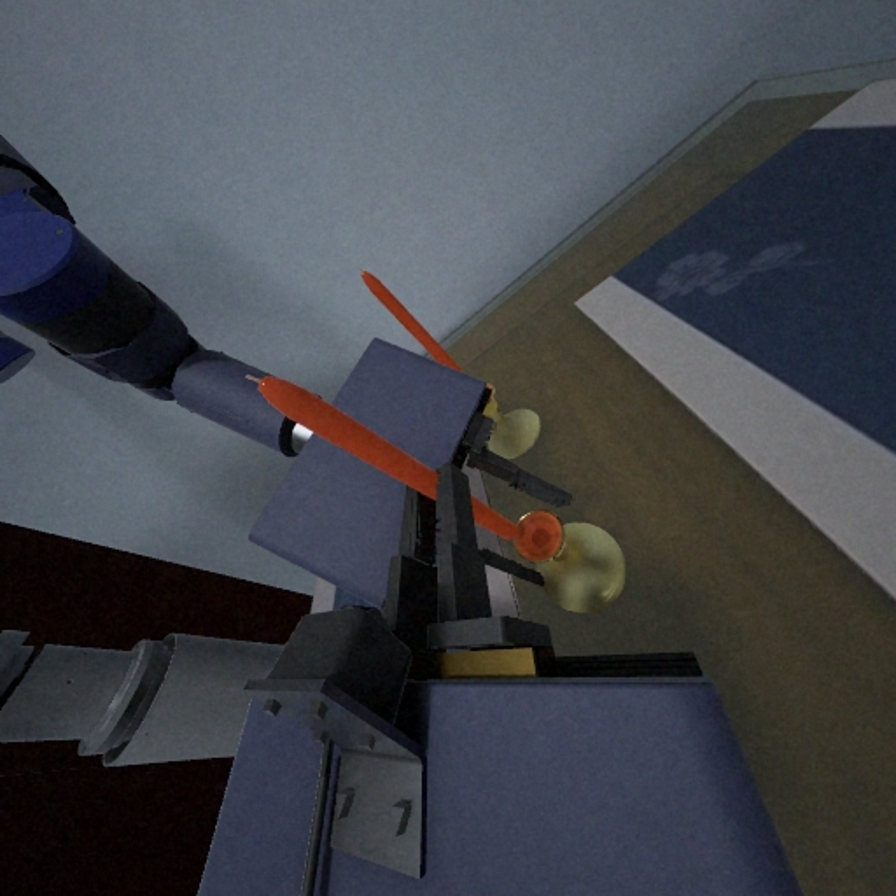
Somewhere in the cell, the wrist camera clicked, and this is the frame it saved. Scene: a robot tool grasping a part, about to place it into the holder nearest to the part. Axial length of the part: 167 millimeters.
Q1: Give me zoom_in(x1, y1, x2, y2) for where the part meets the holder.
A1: zoom_in(410, 440, 590, 620)
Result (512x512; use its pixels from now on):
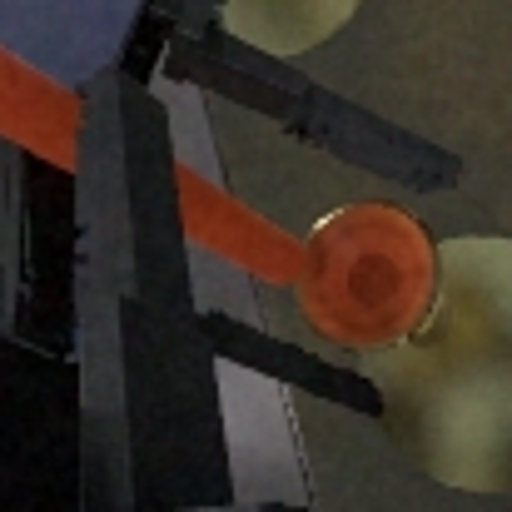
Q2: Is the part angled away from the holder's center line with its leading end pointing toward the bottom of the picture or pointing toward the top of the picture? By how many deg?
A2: Up, 1 degree
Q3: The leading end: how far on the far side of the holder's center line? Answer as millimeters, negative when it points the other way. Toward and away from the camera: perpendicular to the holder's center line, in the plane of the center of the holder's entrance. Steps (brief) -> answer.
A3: Leading end at (284, 261), holder at (362, 271)
Gap along the axis ≈ 9.2 mm
Pushed straight in, it lands at (303, 274)
Its miss has a component of 47.6 px further from the camera
Scale that way ≈ 3.92 px/mm
Offset = 47.6 / 3.92 = 12.1 mm
=> 12.1
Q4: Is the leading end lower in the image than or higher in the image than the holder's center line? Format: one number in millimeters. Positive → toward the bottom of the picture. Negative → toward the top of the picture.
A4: 8.1
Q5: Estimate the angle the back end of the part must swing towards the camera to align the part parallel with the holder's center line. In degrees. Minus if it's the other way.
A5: -8
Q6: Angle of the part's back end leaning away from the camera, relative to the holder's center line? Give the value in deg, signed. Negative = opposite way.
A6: -8
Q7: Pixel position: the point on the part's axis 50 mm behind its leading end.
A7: (172, 194)
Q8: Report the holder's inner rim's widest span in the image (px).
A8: 137 px
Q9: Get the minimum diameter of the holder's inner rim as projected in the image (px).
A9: 126 px
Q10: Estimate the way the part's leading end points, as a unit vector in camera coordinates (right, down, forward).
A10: [0.56, 0.44, 0.70]
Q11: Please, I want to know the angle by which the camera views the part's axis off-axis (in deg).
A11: 28 degrees
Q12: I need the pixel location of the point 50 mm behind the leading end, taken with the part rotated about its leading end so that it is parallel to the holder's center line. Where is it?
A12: (153, 174)
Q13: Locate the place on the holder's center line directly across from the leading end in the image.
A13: (343, 258)
